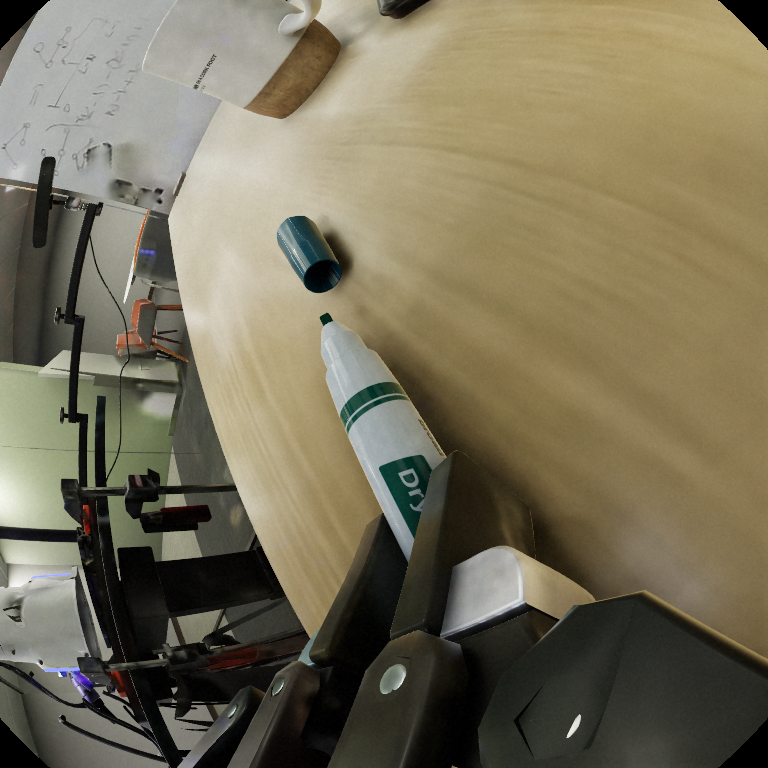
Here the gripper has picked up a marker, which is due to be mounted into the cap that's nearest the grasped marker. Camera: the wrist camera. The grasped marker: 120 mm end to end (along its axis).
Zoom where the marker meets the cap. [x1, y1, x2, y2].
[240, 190, 400, 350]
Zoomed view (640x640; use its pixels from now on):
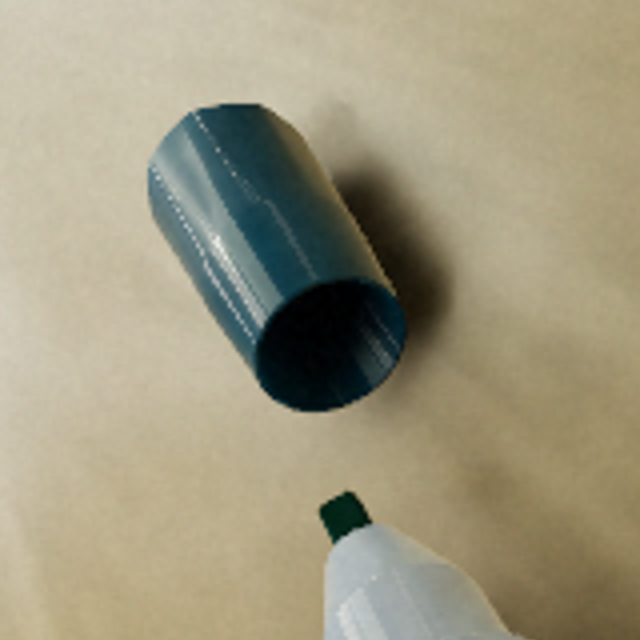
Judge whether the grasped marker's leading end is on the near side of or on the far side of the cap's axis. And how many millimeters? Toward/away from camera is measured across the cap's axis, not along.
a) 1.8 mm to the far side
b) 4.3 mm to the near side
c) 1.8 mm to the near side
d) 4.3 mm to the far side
a
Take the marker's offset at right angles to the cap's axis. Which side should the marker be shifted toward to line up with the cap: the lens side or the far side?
the lens side
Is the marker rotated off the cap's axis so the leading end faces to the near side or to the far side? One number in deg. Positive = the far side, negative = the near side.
1
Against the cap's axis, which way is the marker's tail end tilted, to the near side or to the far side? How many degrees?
near side, 1°
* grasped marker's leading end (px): [339, 504]
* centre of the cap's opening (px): [331, 346]
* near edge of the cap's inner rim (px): [302, 292]
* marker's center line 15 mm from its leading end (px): [406, 631]
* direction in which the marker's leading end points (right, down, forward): [-0.43, -0.72, 0.54]
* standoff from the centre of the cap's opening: 15.8 mm
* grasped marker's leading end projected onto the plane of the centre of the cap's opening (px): [280, 395]
